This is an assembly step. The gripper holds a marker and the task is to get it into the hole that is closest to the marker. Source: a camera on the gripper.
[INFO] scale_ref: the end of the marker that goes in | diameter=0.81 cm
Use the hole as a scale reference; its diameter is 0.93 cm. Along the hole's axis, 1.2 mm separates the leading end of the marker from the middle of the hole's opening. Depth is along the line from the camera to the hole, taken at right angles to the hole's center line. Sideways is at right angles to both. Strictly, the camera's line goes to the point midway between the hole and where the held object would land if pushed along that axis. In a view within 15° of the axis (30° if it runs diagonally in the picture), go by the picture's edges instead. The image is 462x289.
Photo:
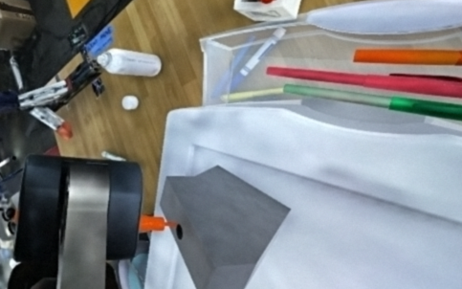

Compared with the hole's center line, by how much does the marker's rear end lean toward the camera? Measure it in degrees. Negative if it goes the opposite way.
-1
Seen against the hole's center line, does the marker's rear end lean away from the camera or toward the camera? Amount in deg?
1° away
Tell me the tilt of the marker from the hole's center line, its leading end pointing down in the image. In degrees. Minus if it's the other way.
5
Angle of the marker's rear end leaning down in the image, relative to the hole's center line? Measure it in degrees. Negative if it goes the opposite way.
-5
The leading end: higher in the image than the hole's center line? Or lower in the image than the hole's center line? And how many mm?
4.2 mm higher
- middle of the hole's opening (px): (179, 231)
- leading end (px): (176, 224)
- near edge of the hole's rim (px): (182, 231)
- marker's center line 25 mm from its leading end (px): (139, 222)
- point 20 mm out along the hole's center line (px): (149, 233)
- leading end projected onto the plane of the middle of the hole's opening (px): (178, 224)
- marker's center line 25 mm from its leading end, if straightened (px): (139, 226)
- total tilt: 5°
